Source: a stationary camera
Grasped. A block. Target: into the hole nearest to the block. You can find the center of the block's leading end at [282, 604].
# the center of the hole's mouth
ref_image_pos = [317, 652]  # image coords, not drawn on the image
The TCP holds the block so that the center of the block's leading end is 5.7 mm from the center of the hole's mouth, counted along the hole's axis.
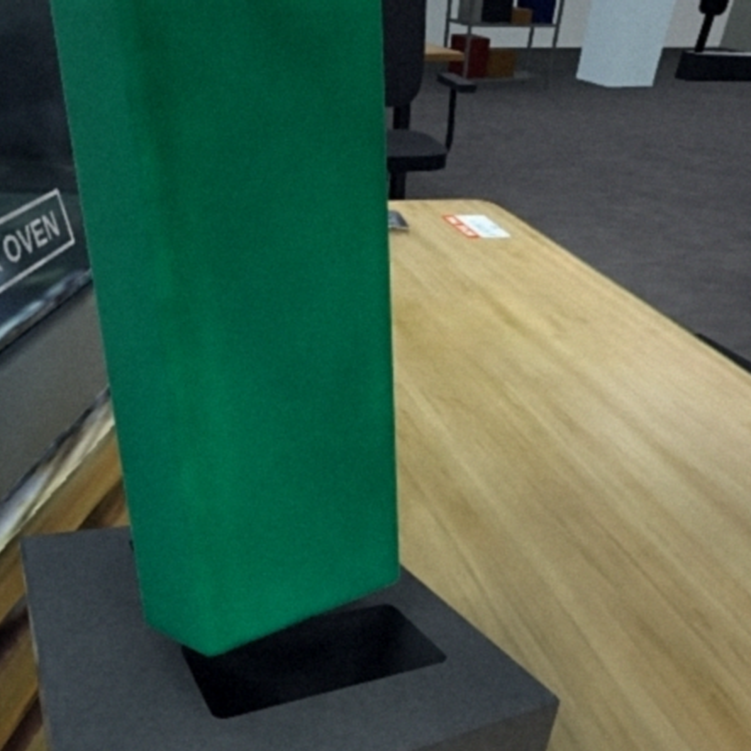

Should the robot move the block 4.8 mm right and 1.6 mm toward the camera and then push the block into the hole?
No. Swing the block's back end 8 degrees right and 9 degrees toward the camera, pivoting on its leading end. Turn it 16 degrees clockwise, as seen from its back end. Then make that move, and push it straight in.
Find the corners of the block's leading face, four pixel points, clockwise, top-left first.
[141, 628], [332, 563], [404, 583], [208, 664]
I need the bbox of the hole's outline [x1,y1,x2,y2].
[177, 602, 451, 721]
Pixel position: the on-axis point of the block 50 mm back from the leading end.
[241, 143]
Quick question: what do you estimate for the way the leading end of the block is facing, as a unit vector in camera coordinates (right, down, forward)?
[0.04, 0.96, 0.28]
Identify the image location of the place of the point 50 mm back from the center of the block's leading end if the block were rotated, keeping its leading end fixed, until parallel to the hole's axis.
[309, 129]
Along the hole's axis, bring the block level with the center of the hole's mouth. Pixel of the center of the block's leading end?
[279, 643]
